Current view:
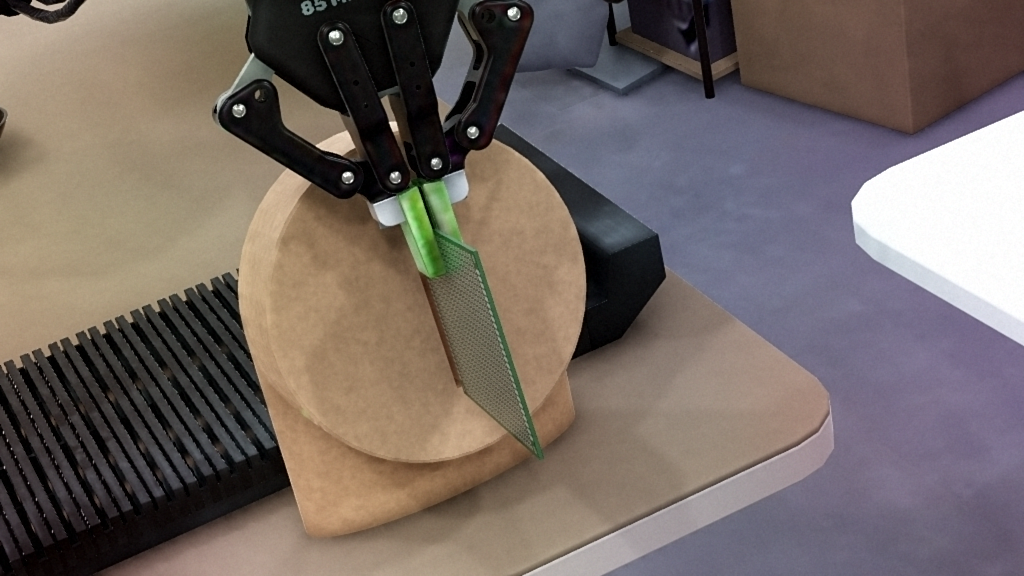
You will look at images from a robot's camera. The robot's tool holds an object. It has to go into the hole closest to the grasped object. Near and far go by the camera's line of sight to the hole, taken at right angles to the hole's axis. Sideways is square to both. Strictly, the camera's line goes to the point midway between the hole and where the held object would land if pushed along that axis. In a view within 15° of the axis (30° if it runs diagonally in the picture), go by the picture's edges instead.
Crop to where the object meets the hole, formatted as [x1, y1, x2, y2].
[320, 90, 700, 470]
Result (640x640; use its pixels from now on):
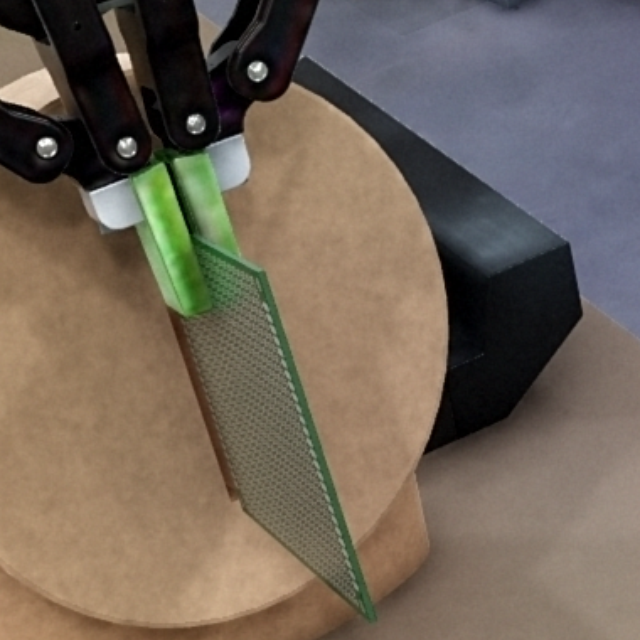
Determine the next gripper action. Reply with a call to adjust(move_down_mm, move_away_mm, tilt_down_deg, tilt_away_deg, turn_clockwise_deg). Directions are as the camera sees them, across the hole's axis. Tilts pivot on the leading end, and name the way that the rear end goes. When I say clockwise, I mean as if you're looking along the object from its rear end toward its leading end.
adjust(-2.4, -1.4, -4, 7, -1)
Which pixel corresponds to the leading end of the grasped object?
x=197, y=361
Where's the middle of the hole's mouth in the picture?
x=188, y=348
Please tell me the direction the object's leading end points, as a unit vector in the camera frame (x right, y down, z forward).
[-0.25, -0.14, 0.96]
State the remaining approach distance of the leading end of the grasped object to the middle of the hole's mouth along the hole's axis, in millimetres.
5.3 mm
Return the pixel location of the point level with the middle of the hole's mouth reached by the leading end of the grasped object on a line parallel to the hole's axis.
x=190, y=359
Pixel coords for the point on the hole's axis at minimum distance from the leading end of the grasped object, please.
x=196, y=350
